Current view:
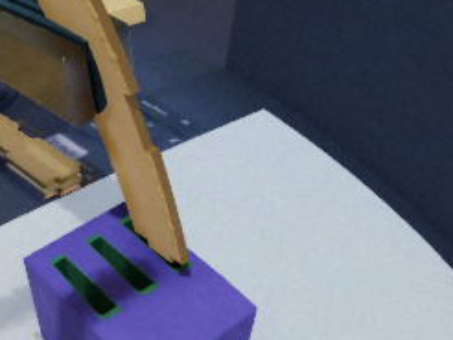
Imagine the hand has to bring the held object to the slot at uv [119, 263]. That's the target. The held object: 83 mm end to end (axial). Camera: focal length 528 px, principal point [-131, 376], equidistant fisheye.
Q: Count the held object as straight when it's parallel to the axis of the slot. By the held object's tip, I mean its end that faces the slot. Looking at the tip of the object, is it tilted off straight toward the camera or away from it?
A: Toward
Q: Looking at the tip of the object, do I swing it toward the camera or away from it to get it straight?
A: Away
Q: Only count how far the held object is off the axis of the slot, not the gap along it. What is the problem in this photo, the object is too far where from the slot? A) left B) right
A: B
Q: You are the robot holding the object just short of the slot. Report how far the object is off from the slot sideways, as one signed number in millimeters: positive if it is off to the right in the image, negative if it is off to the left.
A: +12.3 mm
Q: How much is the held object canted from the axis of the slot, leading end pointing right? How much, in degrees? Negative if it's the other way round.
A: +13
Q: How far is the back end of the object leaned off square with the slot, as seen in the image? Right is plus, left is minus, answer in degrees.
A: -13°
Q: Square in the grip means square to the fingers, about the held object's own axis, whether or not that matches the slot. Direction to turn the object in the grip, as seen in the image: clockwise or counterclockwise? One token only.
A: counterclockwise
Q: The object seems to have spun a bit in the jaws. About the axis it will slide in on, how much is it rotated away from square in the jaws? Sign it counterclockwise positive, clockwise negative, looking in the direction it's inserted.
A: -4°
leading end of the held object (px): [163, 252]
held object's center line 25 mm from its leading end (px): [139, 173]
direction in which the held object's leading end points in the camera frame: [0.55, 0.60, 0.58]
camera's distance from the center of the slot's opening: 14.7 cm
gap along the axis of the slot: 3.2 mm
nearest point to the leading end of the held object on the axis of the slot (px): [118, 254]
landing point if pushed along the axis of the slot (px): [163, 260]
